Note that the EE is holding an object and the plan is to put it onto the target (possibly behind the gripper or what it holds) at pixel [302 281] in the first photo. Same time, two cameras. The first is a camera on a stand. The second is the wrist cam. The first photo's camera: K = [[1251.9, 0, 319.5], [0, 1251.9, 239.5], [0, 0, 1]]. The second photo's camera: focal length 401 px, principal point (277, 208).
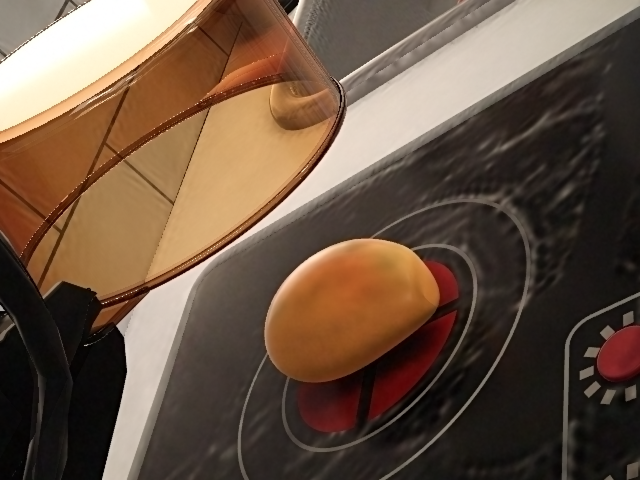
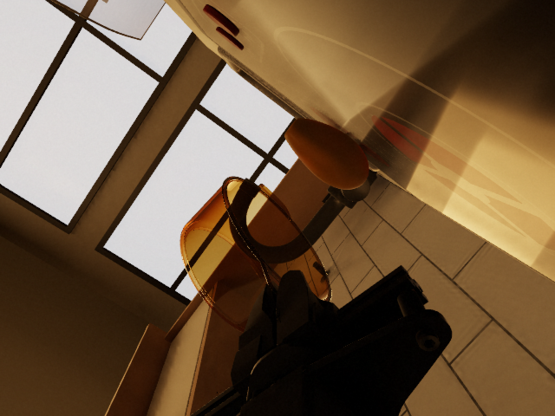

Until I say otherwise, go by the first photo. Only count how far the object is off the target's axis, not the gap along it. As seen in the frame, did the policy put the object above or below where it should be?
Below
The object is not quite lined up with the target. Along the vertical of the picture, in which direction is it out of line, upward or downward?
Downward
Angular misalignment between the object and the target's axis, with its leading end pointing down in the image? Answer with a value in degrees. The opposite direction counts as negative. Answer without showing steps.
13
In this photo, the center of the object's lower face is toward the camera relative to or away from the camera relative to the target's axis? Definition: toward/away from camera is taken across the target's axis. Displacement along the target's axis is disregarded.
away
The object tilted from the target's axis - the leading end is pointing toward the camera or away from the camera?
away
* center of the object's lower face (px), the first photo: (178, 188)
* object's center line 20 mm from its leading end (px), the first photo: (129, 115)
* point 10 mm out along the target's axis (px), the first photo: (273, 255)
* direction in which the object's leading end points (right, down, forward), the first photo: [0.48, 0.76, 0.43]
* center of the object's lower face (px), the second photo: (281, 236)
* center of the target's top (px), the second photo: (318, 177)
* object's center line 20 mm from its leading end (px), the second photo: (253, 258)
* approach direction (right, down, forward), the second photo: [0.59, -0.78, -0.18]
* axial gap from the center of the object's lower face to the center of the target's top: 37 mm
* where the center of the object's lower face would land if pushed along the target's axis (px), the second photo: (323, 181)
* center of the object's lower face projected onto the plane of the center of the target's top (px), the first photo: (292, 289)
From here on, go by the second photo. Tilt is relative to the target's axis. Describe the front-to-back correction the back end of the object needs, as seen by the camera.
Leaning toward the camera
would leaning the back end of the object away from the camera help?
no
